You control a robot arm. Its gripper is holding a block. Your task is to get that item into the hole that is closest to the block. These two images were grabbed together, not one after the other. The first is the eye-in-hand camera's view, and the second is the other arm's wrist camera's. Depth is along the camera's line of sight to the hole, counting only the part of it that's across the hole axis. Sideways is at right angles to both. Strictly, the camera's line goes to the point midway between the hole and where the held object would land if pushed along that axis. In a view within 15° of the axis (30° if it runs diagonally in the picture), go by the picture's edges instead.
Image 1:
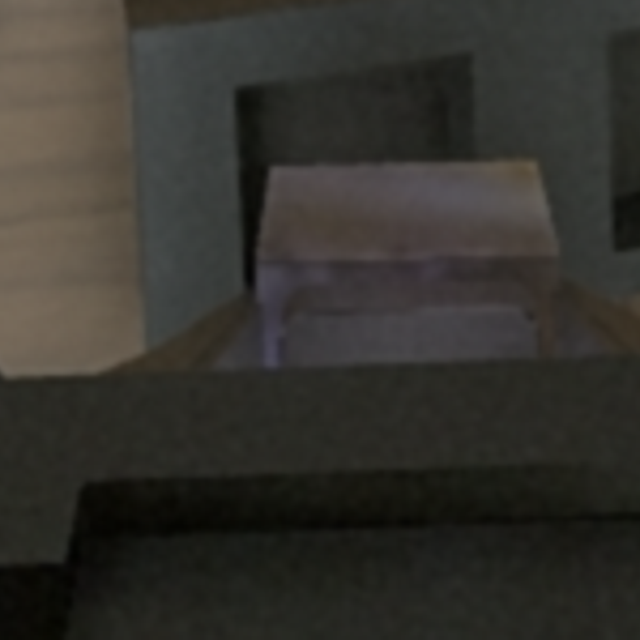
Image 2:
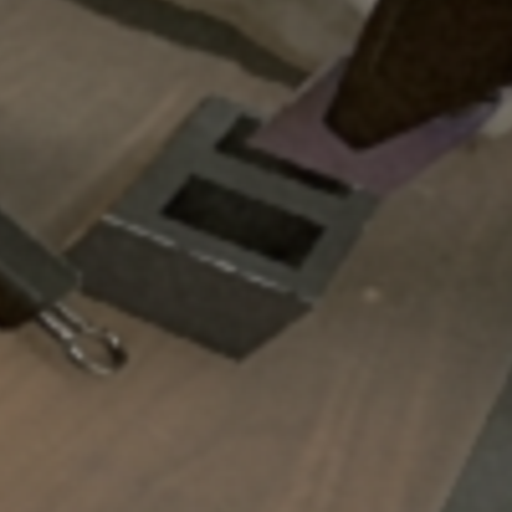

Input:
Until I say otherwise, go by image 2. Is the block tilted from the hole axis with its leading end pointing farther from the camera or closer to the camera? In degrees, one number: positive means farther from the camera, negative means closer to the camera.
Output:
14

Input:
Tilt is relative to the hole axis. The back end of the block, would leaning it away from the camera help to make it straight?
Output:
Yes

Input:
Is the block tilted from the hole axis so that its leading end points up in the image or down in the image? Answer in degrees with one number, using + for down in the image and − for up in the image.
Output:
-2

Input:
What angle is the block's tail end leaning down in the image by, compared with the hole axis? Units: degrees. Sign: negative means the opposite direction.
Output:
2
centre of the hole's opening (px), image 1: (360, 186)
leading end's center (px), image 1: (405, 288)
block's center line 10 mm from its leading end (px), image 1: (408, 343)
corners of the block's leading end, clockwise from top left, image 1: (269, 165), (536, 159), (538, 408), (277, 415)
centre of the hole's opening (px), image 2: (242, 220)
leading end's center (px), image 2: (345, 137)
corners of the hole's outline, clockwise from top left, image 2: (191, 173), (328, 226), (298, 271), (157, 214)
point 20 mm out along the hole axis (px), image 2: (326, 151)
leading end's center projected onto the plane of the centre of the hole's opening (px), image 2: (244, 220)
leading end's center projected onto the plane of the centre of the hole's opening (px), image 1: (360, 188)
